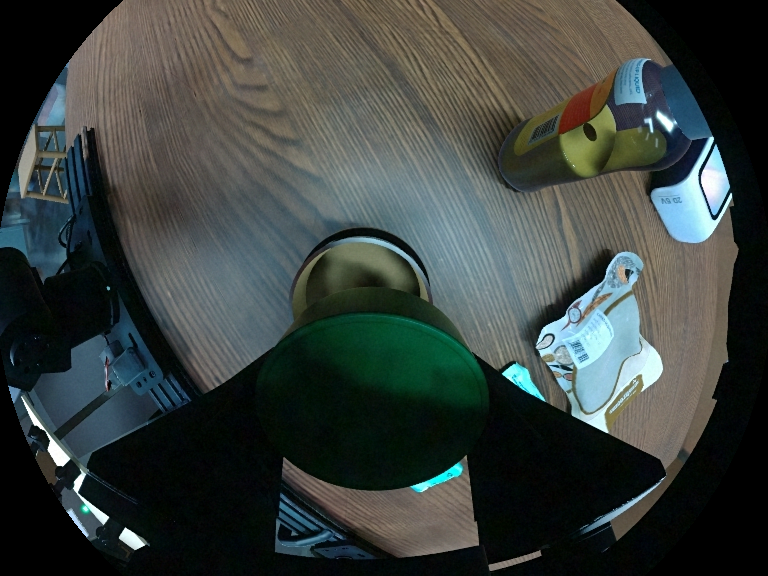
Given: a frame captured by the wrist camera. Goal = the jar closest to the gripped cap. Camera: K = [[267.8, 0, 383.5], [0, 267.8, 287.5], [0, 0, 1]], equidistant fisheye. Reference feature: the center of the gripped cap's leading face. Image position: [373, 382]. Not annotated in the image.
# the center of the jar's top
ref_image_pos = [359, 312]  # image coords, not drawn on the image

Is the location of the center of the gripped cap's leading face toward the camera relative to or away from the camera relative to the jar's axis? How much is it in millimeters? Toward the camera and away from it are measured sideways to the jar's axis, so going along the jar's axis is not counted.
Away, 17.7 mm
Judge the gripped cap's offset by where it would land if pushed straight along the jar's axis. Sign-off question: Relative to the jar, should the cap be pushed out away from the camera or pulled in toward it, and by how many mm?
In toward the camera, 17.7 mm
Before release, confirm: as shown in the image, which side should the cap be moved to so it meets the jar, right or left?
Left
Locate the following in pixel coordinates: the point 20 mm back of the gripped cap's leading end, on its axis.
[371, 420]
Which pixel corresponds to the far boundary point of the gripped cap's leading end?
[366, 447]
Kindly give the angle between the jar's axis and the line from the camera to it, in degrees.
18°
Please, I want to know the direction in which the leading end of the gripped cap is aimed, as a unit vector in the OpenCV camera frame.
[-0.01, -0.23, 0.97]
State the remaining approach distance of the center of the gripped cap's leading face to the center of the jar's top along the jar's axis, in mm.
21.9 mm
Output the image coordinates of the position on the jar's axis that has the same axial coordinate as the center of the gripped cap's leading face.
[355, 333]
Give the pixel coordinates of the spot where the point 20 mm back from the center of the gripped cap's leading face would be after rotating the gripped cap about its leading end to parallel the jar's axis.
[372, 419]
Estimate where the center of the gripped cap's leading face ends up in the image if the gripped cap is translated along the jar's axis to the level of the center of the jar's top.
[373, 353]
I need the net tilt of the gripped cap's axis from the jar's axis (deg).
1°
